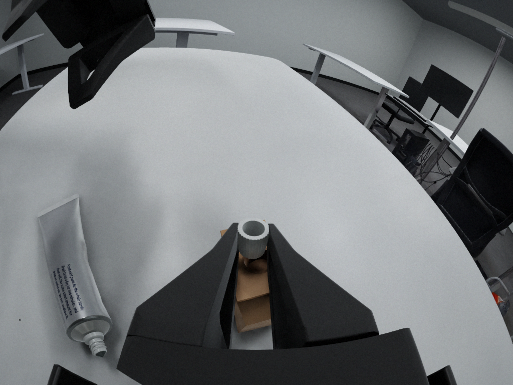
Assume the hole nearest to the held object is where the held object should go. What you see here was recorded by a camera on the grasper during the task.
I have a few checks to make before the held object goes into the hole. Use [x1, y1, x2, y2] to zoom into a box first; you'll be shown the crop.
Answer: [200, 200, 300, 300]
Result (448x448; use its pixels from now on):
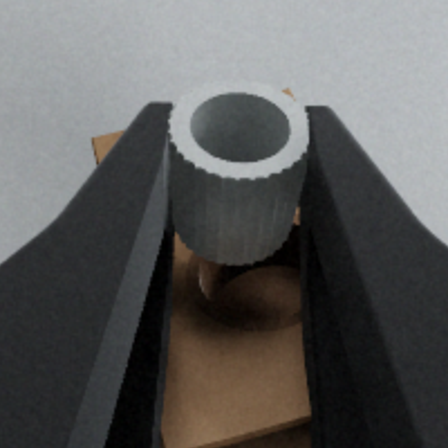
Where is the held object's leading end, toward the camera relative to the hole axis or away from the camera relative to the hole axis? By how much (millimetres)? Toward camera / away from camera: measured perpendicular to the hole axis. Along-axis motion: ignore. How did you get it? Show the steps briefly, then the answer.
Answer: Leading end at (231, 222), hole at (264, 268)
Gap along the axis ≈ 8.5 mm
Pushed straight in, it lands at (239, 267)
Its miss has a component of 4.6 px away from the camera
Scale that way ≈ 6.09 px/mm
Offset = 4.6 / 6.09 = 0.8 mm
Answer: away, 0.8 mm
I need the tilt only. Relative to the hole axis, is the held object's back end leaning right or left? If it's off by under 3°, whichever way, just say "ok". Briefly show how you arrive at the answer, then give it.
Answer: Leading end at (231, 222)
10 mm back along its center line: (236, 165)
If it were straight, that would be at (221, 164)
The difference has a component of 15.2 px right
At about 8.86 px/mm, that's 15.2 / 8.86 = 1.7 mm
Its back end leans asin(1.7 / 10) = 10° that way, so its leading end points left
Answer: right
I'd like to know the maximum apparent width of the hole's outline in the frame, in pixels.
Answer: 132 px
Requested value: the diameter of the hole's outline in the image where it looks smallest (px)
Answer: 100 px
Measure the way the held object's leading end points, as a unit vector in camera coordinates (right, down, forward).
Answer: [-0.07, 0.82, 0.57]
